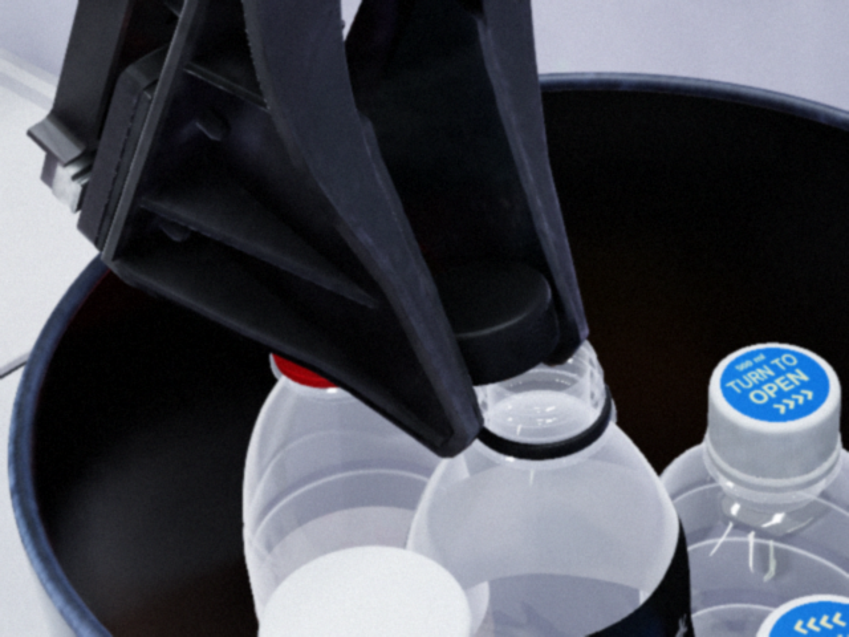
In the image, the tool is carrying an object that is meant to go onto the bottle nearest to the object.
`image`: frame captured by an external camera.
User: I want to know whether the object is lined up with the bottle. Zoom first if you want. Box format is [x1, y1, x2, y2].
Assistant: [290, 190, 680, 580]
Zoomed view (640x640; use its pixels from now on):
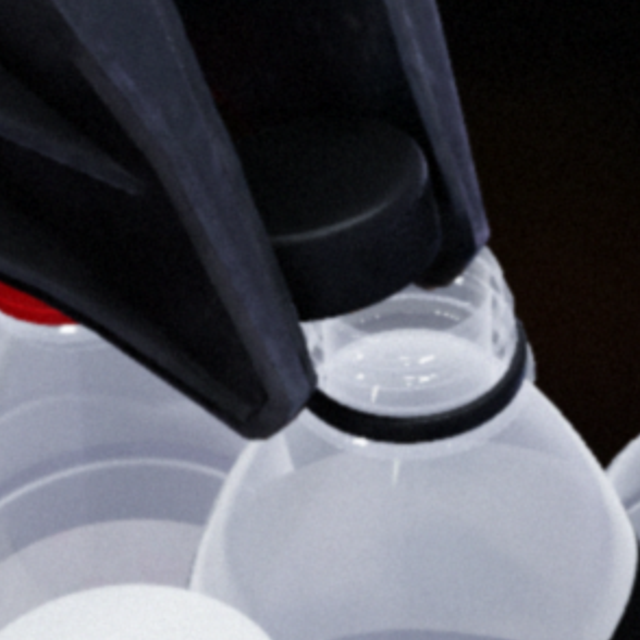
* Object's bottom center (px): [321, 254]
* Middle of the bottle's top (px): [404, 280]
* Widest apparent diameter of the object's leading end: 245 px
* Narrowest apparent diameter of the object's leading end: 125 px
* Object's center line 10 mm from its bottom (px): [305, 185]
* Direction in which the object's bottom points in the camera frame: [0.21, 0.85, 0.49]
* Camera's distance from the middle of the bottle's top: 35.1 cm
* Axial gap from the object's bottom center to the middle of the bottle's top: 8.8 mm
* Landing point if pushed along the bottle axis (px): [324, 309]
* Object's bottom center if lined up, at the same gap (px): [402, 225]
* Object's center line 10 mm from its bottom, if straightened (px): [316, 190]

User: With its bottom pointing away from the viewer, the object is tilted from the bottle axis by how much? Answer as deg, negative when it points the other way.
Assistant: -8

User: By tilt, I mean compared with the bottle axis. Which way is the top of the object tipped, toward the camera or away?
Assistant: away

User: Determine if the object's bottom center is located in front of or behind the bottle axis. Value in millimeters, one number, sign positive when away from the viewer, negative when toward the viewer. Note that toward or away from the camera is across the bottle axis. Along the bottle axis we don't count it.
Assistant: -4.9

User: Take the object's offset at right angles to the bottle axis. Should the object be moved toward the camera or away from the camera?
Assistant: away from the camera

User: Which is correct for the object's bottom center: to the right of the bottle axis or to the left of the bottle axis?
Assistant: Left

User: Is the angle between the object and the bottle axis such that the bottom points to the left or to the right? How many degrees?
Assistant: Right, 8°

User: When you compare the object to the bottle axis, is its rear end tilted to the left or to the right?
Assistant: Left
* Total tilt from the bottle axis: 11°
